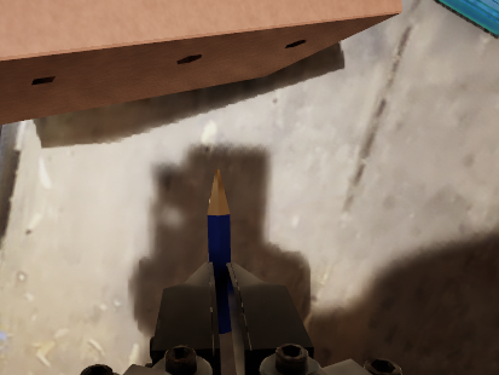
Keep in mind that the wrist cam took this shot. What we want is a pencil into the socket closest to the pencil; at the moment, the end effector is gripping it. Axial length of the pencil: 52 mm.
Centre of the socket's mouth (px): [189, 59]
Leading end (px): [217, 169]
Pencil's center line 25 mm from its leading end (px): [219, 249]
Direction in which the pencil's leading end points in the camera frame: [-0.03, -0.98, -0.21]
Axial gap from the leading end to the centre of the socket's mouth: 0.035 m
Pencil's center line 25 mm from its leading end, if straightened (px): [236, 247]
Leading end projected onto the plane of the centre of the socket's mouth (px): [188, 52]
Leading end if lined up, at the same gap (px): [216, 168]
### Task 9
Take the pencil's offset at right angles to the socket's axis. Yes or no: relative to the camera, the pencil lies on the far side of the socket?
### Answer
No
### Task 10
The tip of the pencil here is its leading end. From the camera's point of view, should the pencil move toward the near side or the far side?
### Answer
Toward the far side.
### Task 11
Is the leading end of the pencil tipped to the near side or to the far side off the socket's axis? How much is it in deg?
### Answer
1° to the near side
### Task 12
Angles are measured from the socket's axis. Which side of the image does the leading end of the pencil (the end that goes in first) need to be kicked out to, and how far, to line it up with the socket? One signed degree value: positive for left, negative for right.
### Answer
13°
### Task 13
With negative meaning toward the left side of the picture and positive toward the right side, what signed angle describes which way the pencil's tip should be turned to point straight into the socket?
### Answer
-13°
